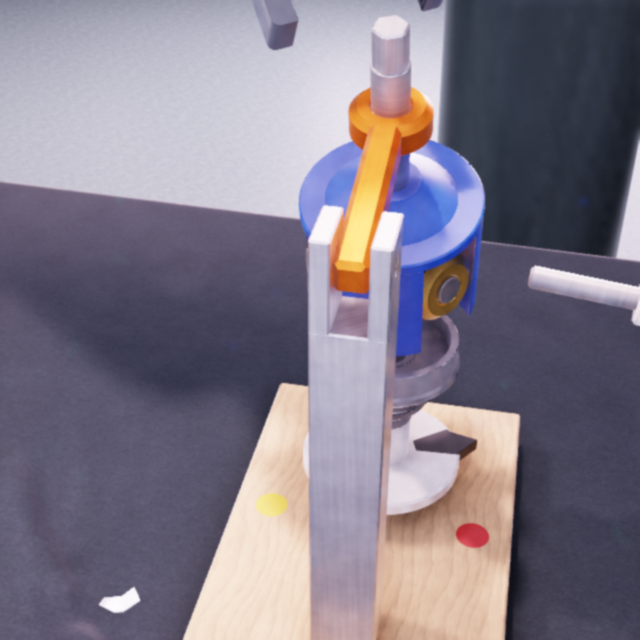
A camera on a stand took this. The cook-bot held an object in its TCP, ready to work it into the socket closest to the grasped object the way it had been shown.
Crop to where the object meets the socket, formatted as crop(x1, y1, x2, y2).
crop(250, 90, 640, 480)
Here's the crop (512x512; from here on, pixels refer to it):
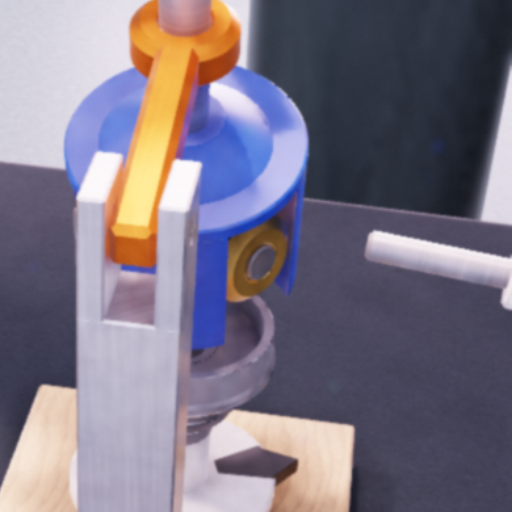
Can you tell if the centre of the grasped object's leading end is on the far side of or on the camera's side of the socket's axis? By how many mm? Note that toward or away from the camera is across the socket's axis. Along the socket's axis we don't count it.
Hard to tell from this view: probably between 2.0 mm to the camera's side and 10.0 mm to the far side. A closer look or another angle would help.
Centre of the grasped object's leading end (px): (366, 244)
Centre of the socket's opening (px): (192, 227)
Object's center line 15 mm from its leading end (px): (442, 260)
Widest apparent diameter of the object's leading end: 30 px
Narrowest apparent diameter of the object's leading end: 0 px
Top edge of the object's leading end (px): (370, 229)
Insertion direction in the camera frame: [-0.98, -0.12, 0.17]
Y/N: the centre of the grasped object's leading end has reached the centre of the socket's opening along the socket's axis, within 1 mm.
No
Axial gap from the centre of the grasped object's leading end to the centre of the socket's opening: 35.1 mm
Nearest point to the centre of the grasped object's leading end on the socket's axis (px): (366, 247)
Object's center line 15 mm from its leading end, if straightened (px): (443, 253)
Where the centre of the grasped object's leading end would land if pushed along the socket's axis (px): (193, 224)
